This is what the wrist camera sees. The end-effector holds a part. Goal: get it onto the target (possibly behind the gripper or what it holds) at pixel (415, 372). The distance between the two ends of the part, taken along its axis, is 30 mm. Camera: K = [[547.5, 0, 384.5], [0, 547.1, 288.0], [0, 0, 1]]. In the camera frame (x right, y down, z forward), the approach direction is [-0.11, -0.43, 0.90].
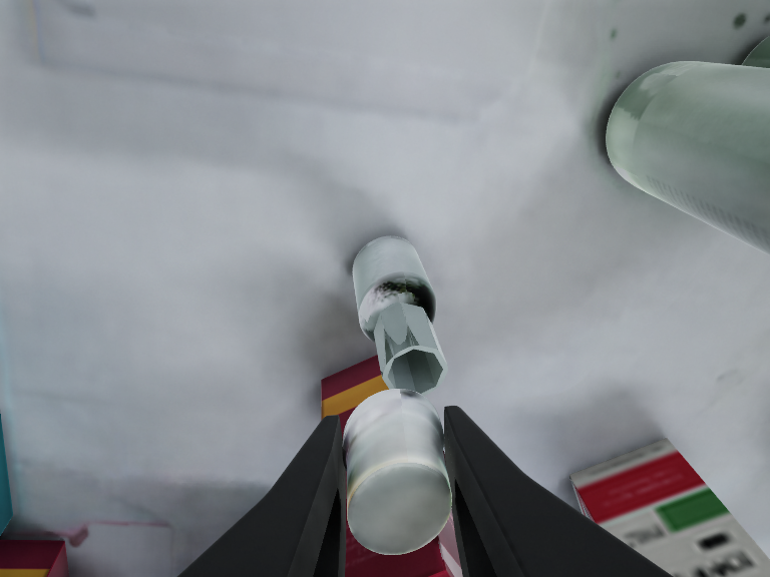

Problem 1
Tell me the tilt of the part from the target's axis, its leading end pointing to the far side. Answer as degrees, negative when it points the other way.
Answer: +15.4

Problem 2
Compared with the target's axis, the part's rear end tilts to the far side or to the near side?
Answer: Near side

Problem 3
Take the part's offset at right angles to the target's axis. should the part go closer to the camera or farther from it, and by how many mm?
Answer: farther from the camera, 1.8 mm

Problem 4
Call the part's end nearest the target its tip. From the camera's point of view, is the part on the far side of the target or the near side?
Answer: The near side

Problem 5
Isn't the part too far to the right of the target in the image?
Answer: No

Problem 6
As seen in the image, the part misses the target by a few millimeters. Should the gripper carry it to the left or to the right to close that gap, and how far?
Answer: To the right, 8.6 mm
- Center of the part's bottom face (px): [391, 432]
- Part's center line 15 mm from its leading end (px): [395, 466]
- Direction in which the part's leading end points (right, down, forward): [-0.03, -0.19, 0.98]
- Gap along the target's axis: 22.3 mm
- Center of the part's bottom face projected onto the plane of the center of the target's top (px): [381, 374]
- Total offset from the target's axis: 8.8 mm
